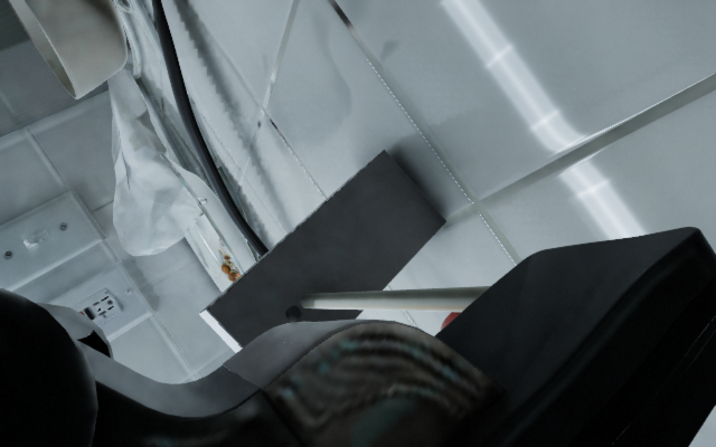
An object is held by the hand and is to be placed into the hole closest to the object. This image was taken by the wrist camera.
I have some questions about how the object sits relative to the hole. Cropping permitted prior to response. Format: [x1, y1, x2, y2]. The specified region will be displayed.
[250, 230, 370, 350]
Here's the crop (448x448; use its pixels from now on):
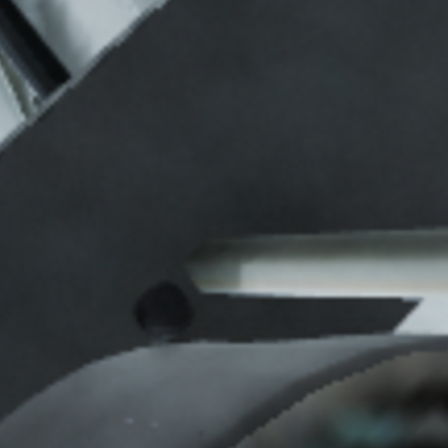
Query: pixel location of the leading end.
(211, 265)
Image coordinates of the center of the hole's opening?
(164, 312)
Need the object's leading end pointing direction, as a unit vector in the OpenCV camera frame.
[-0.36, 0.14, 0.92]
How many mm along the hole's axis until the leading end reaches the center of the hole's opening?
Unclear from nearly end-on: probably 0 to 11 mm. A side view would settle it.
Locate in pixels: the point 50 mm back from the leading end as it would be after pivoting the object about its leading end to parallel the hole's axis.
(405, 224)
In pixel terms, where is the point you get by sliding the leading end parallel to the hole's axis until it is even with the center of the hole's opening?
(198, 268)
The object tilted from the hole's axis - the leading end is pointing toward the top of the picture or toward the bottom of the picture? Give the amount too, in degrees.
Up, 3°
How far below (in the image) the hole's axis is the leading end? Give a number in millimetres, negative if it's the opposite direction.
-4.0
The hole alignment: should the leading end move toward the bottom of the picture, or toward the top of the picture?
Down
